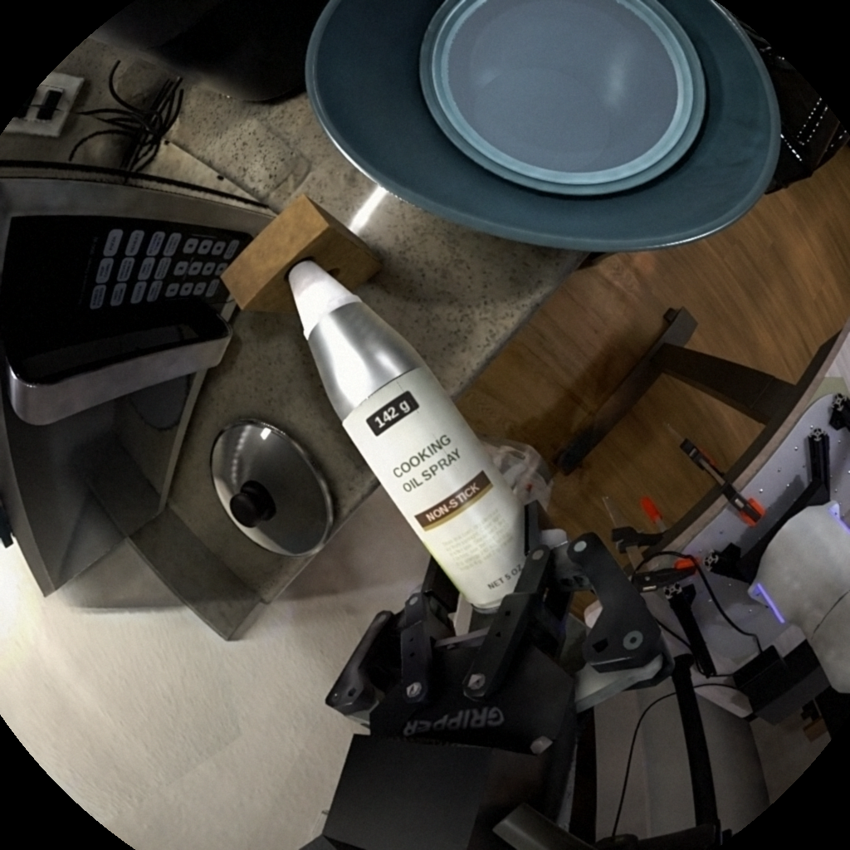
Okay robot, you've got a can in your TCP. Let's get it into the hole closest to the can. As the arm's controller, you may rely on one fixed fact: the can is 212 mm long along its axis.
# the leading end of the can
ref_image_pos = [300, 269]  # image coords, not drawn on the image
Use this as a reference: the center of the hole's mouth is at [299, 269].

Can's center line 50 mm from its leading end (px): [342, 332]
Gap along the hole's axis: 2.7 mm

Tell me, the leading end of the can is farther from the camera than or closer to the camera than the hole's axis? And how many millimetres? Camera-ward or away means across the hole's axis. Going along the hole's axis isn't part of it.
Closer, 5.5 mm
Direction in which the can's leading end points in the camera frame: [-0.56, -0.82, 0.04]
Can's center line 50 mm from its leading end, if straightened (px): [348, 334]
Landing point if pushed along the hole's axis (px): [298, 266]

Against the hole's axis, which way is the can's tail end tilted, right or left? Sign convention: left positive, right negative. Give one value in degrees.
2

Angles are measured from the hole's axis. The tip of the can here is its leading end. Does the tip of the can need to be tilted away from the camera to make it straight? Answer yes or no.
no

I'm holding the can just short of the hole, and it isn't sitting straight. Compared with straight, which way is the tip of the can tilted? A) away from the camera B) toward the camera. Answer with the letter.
A
